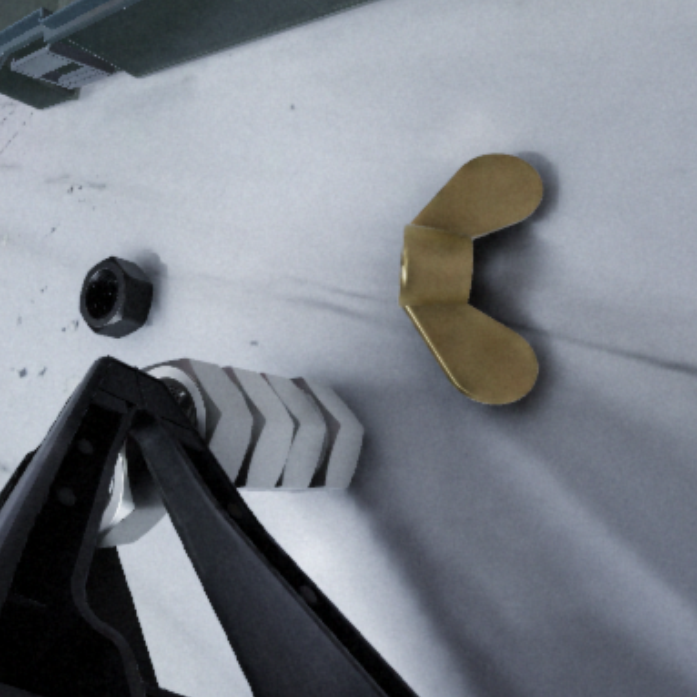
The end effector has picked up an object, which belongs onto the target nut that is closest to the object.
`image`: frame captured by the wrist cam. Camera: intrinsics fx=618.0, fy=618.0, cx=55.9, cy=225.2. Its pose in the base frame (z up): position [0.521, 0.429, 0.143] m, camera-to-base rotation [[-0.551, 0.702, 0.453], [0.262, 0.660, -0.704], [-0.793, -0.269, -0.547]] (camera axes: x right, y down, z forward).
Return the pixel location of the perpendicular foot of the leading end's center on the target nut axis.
(154, 420)

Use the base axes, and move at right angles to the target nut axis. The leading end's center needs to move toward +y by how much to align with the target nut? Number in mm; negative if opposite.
-4.2

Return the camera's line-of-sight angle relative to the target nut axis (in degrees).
44°

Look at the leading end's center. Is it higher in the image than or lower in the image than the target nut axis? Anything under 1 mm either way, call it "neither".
lower

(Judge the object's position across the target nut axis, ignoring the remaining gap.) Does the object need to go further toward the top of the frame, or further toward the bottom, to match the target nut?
Further toward the top

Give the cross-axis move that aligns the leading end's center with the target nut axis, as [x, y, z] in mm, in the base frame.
[-10.0, -4.2, 0.0]

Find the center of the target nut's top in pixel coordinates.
(161, 421)

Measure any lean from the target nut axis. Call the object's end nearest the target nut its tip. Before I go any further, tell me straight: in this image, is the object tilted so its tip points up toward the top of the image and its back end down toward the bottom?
Yes

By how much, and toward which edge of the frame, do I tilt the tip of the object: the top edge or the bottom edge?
5° toward the bottom edge

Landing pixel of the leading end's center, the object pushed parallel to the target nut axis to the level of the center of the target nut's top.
(137, 467)

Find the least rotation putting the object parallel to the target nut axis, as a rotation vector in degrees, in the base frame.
[4, -4, 0]

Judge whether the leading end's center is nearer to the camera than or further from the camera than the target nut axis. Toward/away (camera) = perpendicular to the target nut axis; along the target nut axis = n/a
further

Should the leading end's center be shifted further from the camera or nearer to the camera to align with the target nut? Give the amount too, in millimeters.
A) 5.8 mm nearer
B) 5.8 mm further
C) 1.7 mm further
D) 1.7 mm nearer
A

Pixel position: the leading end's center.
(130, 467)

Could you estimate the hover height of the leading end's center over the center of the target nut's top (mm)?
1.9 mm

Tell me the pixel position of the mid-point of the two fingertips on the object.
(92, 429)

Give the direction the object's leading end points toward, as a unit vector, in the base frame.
[-0.06, -0.07, -1.00]
